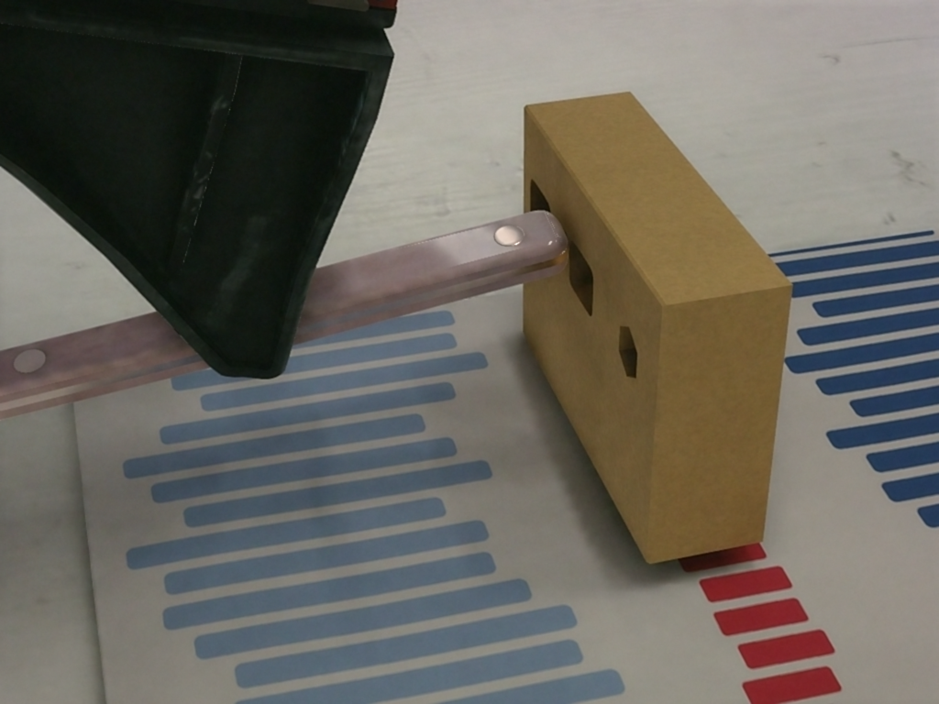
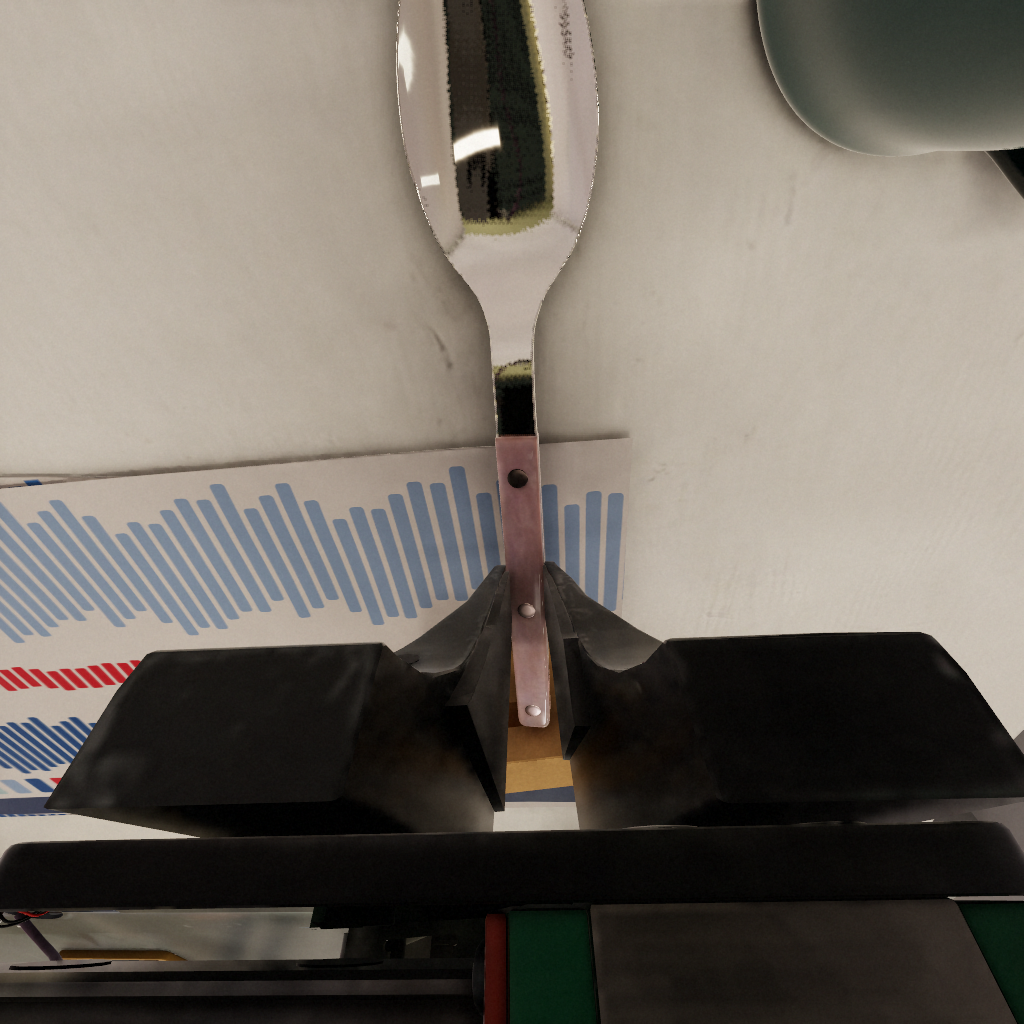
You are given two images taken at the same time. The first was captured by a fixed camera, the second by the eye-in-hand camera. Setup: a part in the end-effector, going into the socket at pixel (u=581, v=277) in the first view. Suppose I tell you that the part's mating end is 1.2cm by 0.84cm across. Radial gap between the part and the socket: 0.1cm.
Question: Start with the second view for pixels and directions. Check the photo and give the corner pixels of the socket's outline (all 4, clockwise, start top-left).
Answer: (495, 704), (529, 700), (532, 724), (496, 729)
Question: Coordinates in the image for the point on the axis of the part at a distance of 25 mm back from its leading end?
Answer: (532, 673)
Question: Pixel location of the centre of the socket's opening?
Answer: (513, 714)
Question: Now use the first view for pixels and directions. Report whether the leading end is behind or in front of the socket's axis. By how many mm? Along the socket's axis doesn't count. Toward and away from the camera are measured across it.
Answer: 4.8 mm behind
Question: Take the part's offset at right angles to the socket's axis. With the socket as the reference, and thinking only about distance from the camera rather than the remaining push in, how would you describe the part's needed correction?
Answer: Closer to the camera
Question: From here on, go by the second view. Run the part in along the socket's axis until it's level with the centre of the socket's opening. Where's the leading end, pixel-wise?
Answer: (535, 722)
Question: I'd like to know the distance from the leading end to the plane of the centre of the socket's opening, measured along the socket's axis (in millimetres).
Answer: 0.3
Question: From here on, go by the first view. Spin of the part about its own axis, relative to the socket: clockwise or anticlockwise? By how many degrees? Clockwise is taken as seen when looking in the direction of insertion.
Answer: 11° clockwise
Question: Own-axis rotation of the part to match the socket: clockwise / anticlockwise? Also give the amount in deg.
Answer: 11° anticlockwise
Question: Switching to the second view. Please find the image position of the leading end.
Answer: (535, 721)
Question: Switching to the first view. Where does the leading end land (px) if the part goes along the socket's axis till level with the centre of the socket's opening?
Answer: (567, 236)
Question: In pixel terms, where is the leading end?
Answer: (566, 237)
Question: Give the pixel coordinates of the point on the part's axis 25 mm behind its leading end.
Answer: (441, 270)
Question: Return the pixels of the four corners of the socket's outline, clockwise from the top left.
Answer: (570, 235), (593, 272), (592, 320), (568, 282)
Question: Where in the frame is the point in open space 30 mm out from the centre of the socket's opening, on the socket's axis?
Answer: (426, 301)
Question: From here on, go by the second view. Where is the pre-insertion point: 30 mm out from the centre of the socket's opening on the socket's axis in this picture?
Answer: (505, 666)
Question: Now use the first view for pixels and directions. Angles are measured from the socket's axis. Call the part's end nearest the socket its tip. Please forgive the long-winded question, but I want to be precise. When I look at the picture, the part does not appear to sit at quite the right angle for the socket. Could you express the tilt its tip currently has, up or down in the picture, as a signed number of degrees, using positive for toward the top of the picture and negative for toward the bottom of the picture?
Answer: +6°
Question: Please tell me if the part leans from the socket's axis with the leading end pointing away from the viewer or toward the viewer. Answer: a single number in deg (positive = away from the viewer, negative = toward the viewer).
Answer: -6
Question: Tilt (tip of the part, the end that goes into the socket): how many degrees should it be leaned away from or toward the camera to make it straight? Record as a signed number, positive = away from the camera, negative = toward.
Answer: 6°
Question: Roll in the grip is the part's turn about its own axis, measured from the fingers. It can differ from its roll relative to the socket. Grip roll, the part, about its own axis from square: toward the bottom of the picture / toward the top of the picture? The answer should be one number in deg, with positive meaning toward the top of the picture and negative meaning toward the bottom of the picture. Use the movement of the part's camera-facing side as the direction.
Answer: -7
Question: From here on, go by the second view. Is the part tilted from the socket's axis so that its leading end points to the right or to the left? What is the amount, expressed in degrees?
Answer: 2° left
